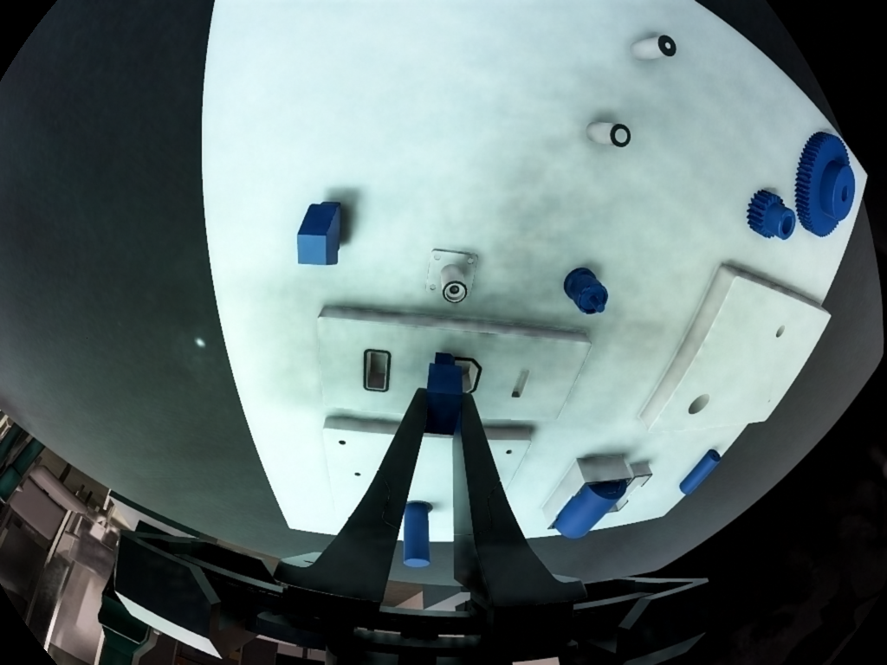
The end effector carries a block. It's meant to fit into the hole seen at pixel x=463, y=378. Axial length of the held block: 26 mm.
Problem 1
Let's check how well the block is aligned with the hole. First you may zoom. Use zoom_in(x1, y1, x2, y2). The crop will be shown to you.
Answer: zoom_in(380, 290, 530, 440)
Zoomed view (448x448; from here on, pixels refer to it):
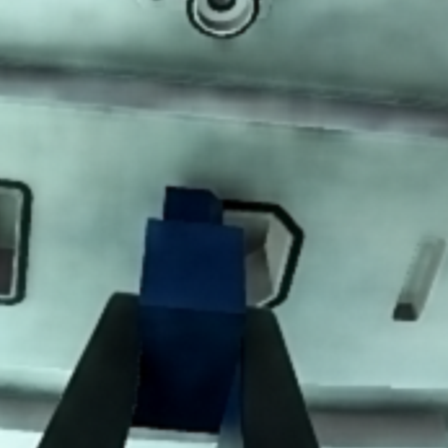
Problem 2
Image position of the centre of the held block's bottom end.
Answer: x=189, y=237
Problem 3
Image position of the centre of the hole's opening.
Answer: x=248, y=264
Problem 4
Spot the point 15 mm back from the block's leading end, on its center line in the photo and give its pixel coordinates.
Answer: x=186, y=310
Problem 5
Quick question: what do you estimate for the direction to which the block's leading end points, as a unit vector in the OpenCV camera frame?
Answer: [0.02, -0.54, 0.84]
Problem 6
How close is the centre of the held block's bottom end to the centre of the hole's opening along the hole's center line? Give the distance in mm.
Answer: 2.6 mm
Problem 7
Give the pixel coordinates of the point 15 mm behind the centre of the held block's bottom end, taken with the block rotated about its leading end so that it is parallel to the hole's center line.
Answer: x=195, y=312
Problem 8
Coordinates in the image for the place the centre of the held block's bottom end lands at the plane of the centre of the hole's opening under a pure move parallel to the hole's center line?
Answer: x=188, y=225
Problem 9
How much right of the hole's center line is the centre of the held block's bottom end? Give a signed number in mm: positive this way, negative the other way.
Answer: -7.8
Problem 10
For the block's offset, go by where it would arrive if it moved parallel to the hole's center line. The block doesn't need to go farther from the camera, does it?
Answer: Yes, it does.
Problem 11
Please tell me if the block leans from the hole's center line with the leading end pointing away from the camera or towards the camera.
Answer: away
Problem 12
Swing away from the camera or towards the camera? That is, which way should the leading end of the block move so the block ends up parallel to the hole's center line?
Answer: towards
